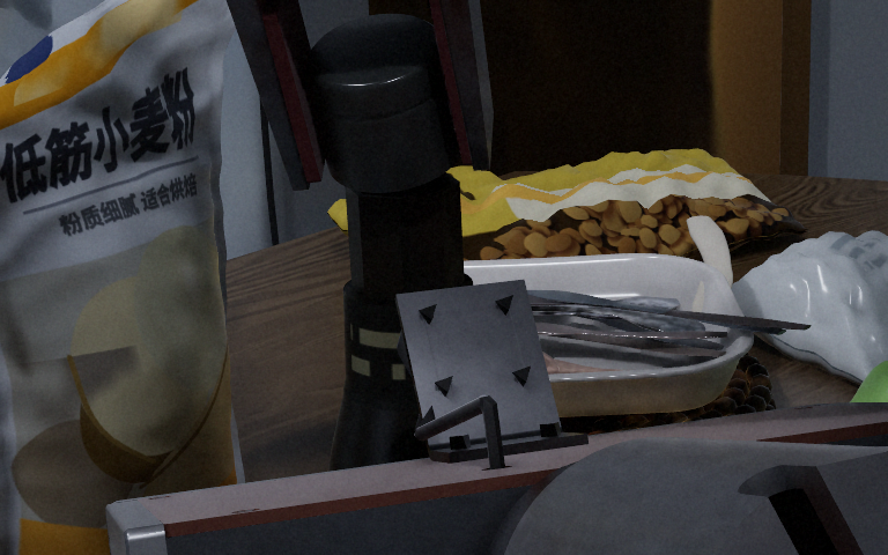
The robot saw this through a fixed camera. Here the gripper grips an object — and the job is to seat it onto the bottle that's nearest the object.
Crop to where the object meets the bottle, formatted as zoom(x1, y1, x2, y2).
zoom(260, 20, 530, 290)
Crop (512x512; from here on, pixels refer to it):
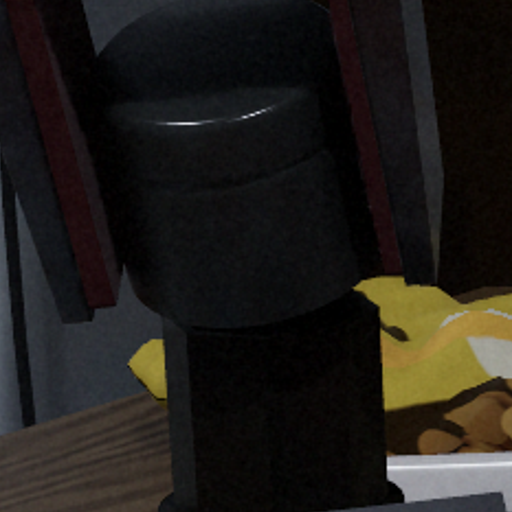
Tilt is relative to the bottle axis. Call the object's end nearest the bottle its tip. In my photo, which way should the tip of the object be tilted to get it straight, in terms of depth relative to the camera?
Toward the camera
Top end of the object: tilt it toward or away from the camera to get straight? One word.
away
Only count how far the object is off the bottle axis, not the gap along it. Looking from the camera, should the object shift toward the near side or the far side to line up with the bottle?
Far side
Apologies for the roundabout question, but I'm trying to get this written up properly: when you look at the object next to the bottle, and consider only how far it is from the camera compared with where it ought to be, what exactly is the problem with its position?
It's too close to the camera
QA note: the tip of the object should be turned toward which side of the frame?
Left
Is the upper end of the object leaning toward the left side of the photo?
Yes
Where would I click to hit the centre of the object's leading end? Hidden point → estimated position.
(258, 248)
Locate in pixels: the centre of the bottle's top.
(270, 309)
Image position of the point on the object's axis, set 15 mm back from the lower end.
(234, 141)
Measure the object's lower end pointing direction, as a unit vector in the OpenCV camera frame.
[0.17, 0.78, 0.61]
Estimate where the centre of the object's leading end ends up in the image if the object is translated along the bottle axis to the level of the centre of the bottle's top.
(263, 322)
